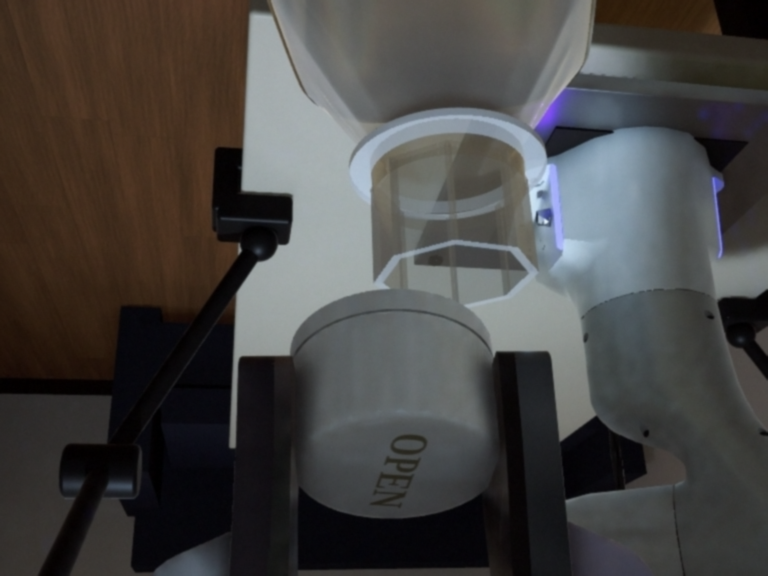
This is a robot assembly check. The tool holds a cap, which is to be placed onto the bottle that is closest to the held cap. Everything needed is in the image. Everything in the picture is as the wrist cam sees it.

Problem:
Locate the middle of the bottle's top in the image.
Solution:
[455, 278]
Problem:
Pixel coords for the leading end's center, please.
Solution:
[390, 353]
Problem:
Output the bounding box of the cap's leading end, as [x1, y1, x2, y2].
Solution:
[290, 286, 490, 410]
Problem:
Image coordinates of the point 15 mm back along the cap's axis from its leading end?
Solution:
[394, 436]
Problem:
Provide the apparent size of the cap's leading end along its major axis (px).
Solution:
201
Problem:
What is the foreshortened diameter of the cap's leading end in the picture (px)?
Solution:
122
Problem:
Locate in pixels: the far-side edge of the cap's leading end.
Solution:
[397, 410]
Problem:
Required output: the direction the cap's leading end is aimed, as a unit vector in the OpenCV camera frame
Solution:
[-0.04, -0.74, 0.67]
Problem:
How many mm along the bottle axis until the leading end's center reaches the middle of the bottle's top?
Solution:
11.1 mm
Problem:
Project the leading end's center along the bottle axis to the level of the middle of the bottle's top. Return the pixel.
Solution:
[388, 288]
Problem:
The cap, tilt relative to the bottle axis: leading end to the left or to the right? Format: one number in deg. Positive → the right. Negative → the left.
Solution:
-1
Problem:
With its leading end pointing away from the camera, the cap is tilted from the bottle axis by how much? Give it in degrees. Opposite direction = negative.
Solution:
17
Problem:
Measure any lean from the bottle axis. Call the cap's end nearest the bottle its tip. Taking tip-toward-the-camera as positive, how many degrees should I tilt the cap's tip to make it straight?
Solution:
17 degrees
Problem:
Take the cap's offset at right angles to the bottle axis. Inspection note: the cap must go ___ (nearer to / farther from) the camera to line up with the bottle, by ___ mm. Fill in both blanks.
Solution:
Nearer to, 2.6 mm
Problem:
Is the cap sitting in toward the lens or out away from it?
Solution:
out
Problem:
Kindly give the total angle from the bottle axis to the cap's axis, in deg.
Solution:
17
